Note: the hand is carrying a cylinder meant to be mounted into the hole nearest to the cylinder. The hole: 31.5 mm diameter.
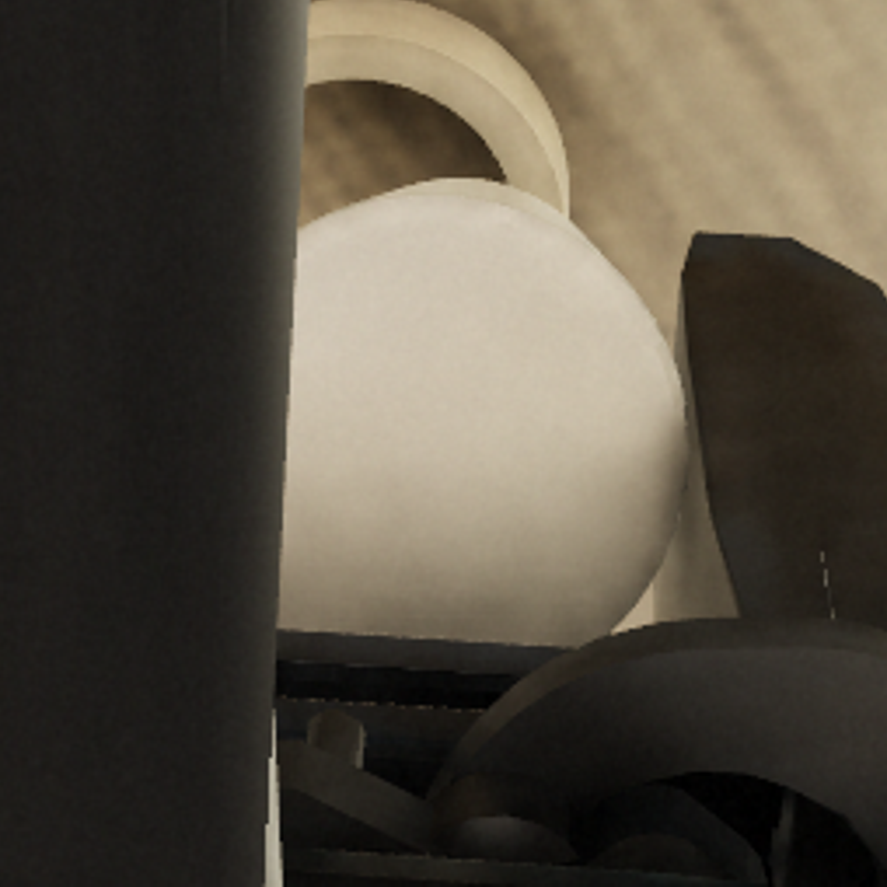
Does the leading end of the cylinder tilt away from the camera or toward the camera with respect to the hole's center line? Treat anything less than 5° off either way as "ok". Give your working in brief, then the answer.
Leading end at (459, 339)
50 mm back along its center line: (435, 391)
If it were straight, that would be at (430, 590)
The difference has a component of 183.9 px toward the camera
At about 12.57 px/mm, that's 183.9 / 12.57 = 14.6 mm
Its tail end leans asin(14.6 / 50) = 17° that way, so its leading end points away from the camera
Final answer: away
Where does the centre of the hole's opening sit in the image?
(356, 238)
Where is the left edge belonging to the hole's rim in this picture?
(192, 208)
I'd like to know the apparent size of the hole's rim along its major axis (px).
331
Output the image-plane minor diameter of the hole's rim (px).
309
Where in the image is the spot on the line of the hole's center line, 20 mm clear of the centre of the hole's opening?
(338, 310)
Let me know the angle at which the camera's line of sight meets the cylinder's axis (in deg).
5
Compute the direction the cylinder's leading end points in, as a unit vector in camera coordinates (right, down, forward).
[0.06, 0.00, 1.00]
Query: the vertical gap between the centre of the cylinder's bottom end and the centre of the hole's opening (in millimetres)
20.6
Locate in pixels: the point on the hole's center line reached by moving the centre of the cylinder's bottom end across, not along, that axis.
(338, 312)
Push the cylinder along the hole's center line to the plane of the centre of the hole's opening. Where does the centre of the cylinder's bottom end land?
(469, 262)
